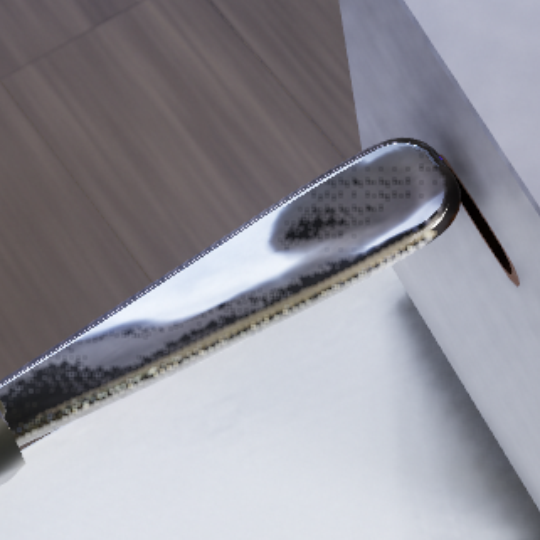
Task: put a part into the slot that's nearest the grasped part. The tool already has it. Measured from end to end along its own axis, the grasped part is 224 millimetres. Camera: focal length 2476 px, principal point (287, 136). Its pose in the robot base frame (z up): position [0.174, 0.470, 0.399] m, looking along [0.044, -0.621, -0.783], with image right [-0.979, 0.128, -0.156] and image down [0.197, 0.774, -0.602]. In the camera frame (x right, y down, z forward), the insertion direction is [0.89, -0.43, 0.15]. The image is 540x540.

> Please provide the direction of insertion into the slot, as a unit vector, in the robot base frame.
[-0.95, -0.31, 0.00]
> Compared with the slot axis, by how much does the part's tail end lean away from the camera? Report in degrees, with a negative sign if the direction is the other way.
3
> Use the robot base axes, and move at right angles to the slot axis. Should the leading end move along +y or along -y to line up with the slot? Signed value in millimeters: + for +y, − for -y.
6.0
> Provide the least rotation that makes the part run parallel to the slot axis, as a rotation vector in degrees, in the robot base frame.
[1, -4, -2]
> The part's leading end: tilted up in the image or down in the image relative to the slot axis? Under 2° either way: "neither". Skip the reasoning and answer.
Up
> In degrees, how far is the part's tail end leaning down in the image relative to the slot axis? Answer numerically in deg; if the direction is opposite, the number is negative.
4
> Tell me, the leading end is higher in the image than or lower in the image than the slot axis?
Higher
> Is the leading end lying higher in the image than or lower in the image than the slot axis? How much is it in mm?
Higher, 9.6 mm
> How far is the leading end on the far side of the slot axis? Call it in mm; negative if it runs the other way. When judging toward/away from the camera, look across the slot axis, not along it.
-2.6
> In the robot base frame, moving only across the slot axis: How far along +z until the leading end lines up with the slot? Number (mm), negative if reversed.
-7.6
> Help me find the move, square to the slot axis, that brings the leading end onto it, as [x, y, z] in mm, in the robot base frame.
[-2.0, 6.0, -7.6]
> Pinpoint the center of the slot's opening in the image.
(478, 220)
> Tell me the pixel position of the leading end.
(448, 166)
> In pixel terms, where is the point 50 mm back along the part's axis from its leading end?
(165, 328)
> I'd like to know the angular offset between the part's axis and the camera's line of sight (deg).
81°
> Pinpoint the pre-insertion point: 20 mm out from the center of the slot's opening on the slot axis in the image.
(364, 276)
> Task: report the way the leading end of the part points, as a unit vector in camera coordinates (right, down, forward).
[0.86, -0.49, 0.11]
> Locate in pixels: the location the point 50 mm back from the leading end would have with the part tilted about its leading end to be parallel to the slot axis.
(156, 309)
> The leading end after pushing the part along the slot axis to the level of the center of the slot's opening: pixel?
(454, 163)
